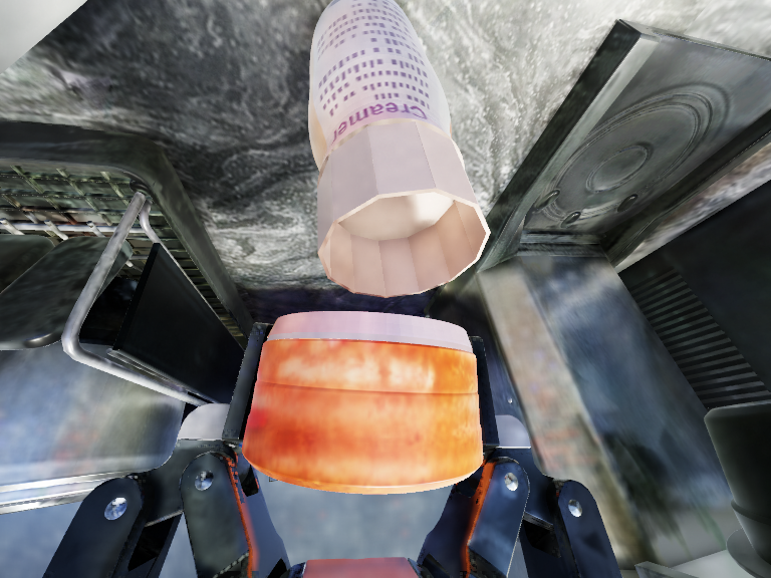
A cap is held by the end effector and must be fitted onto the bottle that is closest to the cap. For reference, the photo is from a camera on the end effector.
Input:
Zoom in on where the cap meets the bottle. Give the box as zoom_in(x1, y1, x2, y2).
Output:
zoom_in(170, 110, 600, 540)
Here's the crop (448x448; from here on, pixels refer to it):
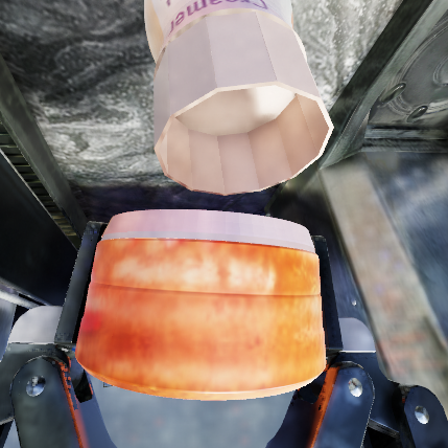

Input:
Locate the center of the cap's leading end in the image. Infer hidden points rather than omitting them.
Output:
(210, 230)

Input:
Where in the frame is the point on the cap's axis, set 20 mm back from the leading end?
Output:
(206, 291)

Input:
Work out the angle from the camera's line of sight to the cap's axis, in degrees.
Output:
82°

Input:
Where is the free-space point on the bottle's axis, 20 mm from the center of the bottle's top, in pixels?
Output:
(253, 199)

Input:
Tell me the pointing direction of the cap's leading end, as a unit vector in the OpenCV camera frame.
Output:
[0.05, -0.96, 0.29]

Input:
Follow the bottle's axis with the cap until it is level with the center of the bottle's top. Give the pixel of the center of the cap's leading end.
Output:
(203, 168)

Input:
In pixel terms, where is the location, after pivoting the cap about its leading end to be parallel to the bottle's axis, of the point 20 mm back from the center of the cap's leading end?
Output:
(216, 289)

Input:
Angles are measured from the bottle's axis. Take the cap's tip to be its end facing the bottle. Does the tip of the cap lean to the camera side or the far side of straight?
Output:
It leans to the camera side, by 13°.

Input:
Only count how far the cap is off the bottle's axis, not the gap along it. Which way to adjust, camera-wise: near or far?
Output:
Near.

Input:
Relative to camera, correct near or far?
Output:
Near

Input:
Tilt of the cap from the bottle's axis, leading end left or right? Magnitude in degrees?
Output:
Right, 11°
